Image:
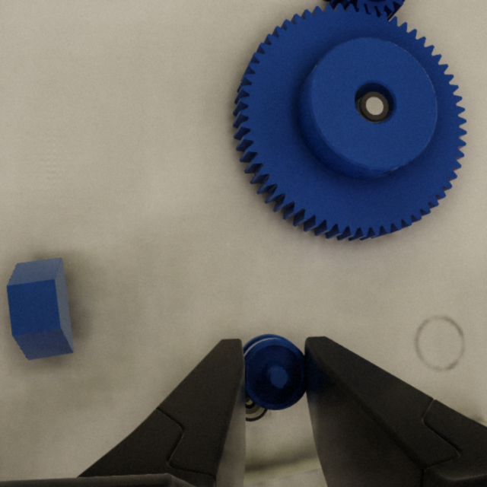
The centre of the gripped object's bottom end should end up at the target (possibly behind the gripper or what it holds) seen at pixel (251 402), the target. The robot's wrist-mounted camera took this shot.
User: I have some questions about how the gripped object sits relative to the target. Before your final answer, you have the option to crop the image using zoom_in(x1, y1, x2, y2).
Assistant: zoom_in(180, 310, 340, 470)
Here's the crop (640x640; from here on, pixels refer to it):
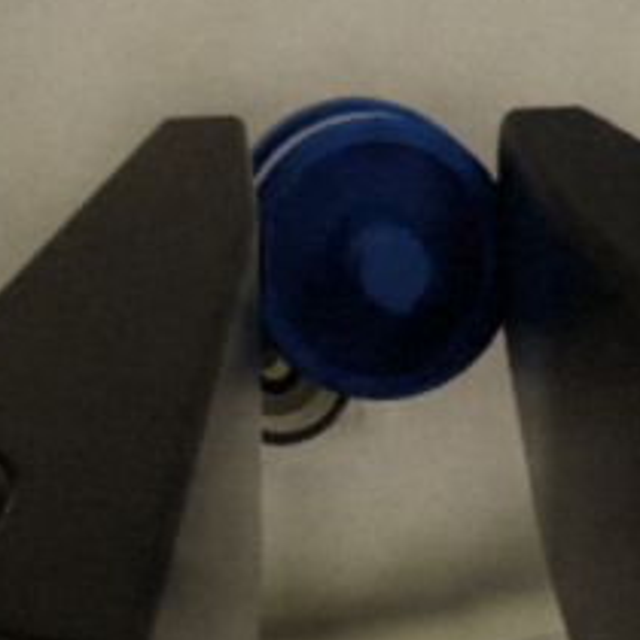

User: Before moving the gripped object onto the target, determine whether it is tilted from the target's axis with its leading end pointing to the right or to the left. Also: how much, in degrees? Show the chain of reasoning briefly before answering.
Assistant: Leading end at (354, 231)
20 mm back along its center line: (390, 268)
If it were straight, that would be at (459, 271)
The difference has a component of 67.6 px to the left
At about 20.95 px/mm, that's 67.6 / 20.95 = 3.2 mm
Its rear end leans asin(3.2 / 20) = 9° that way, so its leading end points to the right
Answer: Right, 9 degrees

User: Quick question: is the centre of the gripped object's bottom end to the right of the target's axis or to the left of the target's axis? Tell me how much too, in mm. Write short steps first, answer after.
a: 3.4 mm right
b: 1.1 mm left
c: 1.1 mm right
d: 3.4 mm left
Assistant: Leading end at (354, 231), target at (284, 369)
Gap along the axis ≈ 2.7 mm
Pushed straight on, it lands at (342, 226)
Its miss has a component of 58.9 px to the right
Scale that way ≈ 17.5 px/mm
Offset = 58.9 / 17.5 = 3.4 mm
Answer: a

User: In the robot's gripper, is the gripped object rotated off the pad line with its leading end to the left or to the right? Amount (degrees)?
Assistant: 0 degrees

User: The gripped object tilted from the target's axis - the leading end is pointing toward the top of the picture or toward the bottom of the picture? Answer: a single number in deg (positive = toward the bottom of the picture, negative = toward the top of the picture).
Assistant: +1

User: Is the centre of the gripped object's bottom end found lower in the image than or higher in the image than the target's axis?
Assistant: Higher

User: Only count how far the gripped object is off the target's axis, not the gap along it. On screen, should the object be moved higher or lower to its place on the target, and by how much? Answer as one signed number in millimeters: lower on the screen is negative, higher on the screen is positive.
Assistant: -7.7 mm
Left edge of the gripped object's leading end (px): (220, 232)
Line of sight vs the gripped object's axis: 7 degrees
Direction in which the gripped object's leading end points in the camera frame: [-0.04, 0.14, 0.99]
